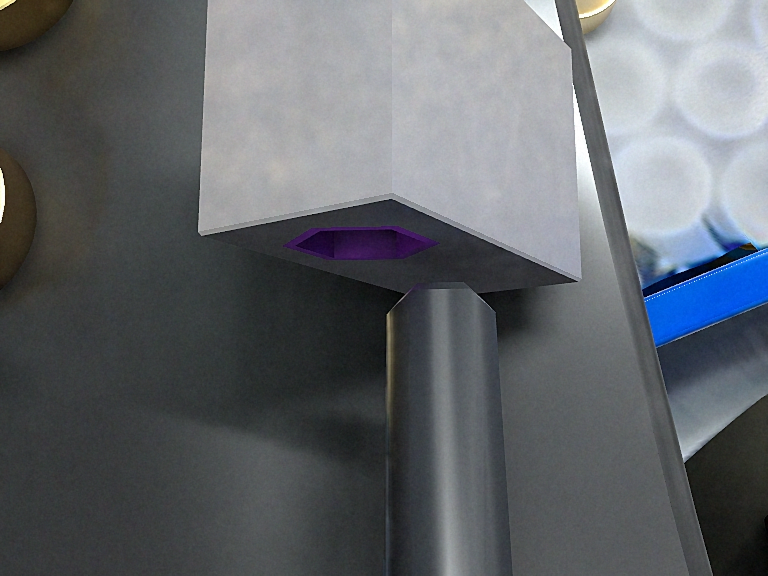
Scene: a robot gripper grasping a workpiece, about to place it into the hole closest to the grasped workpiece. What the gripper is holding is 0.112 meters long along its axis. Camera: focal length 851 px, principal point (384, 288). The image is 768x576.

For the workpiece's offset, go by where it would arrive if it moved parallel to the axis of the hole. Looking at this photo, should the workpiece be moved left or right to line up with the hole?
It should be moved left.

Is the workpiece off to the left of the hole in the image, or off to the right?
It's off to the right.

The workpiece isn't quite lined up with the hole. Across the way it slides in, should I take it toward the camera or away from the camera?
toward

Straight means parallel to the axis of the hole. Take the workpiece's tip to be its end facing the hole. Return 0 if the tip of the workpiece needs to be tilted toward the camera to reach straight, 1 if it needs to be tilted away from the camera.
0
